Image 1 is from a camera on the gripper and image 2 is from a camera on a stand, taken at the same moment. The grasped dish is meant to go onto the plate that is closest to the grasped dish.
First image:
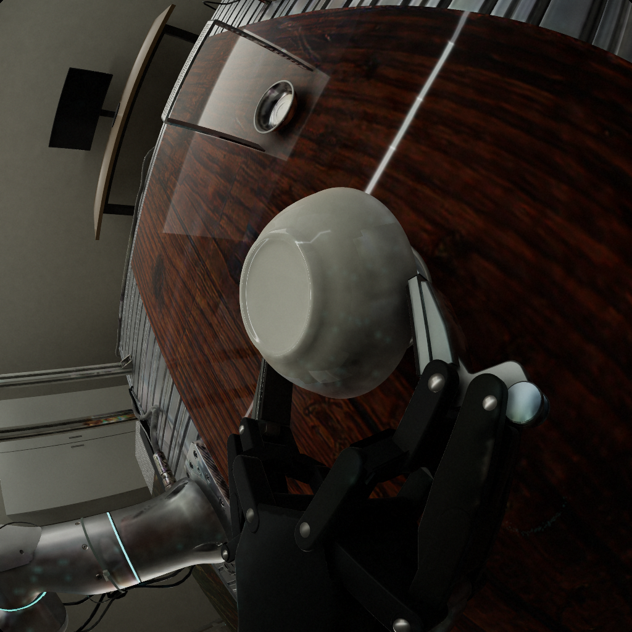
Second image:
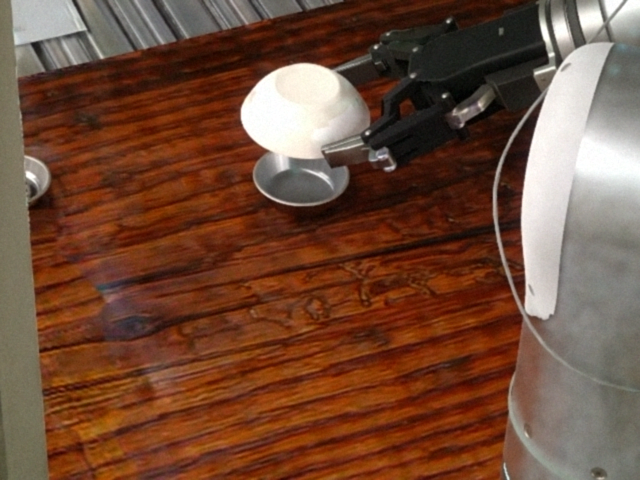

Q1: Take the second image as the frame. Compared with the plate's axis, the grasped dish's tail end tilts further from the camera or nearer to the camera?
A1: Nearer
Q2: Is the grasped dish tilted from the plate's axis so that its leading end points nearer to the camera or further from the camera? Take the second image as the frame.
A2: Further
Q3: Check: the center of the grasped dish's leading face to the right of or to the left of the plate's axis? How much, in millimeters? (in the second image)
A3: 1.7 mm right
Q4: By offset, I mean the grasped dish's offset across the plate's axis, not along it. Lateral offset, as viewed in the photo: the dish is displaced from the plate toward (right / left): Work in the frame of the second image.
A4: Right
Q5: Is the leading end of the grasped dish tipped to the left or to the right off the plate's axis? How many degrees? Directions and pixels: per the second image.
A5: 0 degrees
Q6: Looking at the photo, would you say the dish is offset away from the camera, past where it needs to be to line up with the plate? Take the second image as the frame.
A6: Yes
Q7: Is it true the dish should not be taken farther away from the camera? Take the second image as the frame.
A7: Yes
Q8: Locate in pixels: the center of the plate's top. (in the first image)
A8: (375, 295)
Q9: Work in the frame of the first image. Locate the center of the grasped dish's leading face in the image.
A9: (325, 293)
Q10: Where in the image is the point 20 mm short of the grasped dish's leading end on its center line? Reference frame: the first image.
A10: (293, 294)
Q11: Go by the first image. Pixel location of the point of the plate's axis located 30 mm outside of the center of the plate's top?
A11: (346, 295)
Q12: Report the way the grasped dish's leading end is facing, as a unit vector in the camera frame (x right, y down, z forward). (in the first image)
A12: [0.72, -0.06, 0.69]
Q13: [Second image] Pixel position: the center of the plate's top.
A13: (301, 174)
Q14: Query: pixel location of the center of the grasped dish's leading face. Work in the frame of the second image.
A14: (305, 116)
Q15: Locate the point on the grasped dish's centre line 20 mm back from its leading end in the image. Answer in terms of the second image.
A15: (306, 96)
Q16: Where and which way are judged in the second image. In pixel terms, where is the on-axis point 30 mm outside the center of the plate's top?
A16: (302, 144)
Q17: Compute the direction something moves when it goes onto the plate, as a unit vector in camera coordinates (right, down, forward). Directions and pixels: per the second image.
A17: [-0.03, 0.75, 0.66]
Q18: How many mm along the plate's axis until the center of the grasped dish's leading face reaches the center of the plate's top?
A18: 52.9 mm
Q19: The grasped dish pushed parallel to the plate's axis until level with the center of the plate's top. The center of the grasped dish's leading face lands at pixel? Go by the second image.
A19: (303, 169)
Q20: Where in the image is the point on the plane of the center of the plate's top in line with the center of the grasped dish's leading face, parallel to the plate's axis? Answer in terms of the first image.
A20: (383, 294)
